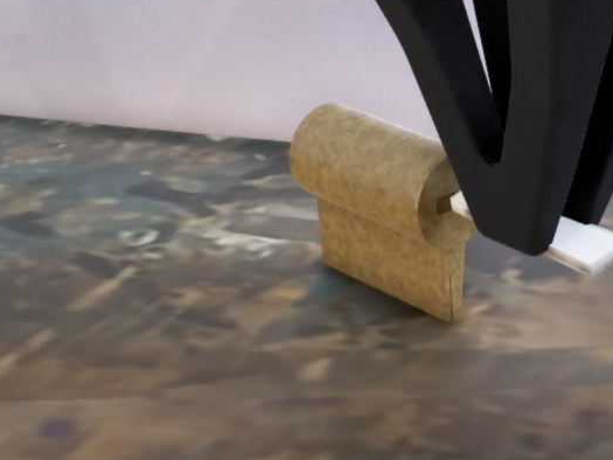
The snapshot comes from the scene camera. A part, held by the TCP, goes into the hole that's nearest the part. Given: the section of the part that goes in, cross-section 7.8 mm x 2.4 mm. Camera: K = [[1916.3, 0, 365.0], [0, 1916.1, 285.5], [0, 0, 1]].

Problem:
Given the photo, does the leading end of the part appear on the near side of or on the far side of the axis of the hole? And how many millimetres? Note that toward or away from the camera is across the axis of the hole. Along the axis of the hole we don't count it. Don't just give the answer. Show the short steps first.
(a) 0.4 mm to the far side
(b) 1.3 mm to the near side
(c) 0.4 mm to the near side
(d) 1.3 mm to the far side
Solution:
Leading end at (459, 195), hole at (455, 200)
Gap along the axis ≈ 1.7 mm
Pushed straight in, it lands at (453, 192)
Its miss has a component of 5.3 px to the near side
Scale that way ≈ 4.15 px/mm
Offset = 5.3 / 4.15 = 1.3 mm
So: b

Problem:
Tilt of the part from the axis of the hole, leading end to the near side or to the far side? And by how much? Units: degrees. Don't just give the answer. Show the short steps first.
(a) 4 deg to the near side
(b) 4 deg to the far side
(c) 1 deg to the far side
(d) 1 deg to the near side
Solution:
If it were straight, the part would be seen about 46° from end-on
It's seen about 42° from end-on
Its tail end leans 46 - 42 = 4° to the near side, so its leading end points to the far side
So: b

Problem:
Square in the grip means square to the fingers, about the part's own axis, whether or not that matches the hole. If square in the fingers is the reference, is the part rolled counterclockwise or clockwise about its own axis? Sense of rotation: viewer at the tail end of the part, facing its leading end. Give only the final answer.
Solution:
counterclockwise

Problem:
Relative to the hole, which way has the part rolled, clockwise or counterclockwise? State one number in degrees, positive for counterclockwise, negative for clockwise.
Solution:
12

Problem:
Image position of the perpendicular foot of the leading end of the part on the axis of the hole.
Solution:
(462, 203)

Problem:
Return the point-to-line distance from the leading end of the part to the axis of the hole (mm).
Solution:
1.7
